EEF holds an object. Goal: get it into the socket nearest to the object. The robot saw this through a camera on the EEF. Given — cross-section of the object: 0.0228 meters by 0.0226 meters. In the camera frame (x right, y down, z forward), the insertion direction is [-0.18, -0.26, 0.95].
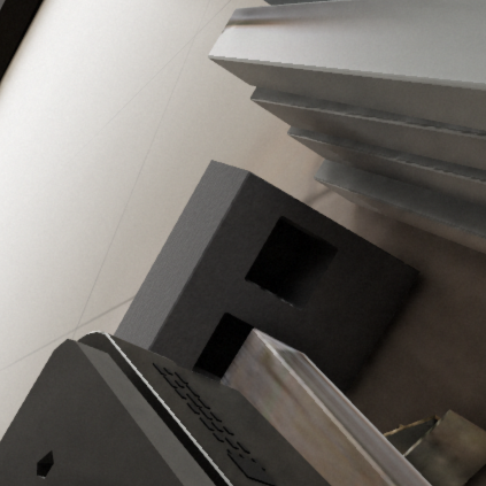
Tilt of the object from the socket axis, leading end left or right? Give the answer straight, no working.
Right
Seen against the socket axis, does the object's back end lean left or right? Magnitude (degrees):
2° left
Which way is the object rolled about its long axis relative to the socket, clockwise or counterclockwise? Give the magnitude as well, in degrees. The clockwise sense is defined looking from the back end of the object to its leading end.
0°
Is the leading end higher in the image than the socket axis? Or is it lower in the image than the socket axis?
Lower
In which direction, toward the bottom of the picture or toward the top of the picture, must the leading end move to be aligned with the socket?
Up
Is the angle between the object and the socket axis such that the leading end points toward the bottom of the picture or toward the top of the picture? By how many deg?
3° up
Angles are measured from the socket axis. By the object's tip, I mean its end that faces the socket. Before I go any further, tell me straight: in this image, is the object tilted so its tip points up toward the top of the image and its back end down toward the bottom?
Yes
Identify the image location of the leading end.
(262, 368)
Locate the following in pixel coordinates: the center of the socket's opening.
(236, 358)
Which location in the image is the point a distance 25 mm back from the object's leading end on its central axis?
(285, 396)
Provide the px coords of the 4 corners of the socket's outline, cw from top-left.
(225, 311), (283, 342), (247, 403), (189, 374)
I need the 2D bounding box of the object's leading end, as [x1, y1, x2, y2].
[219, 327, 306, 409]
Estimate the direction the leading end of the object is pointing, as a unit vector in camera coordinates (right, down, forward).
[-0.14, -0.32, 0.94]
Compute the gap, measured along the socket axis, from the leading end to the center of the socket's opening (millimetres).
7.5
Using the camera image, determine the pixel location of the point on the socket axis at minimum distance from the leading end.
(243, 364)
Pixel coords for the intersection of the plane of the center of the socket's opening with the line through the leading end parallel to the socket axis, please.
(255, 362)
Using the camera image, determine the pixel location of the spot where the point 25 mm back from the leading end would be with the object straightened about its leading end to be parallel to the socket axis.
(288, 392)
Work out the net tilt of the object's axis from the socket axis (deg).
4
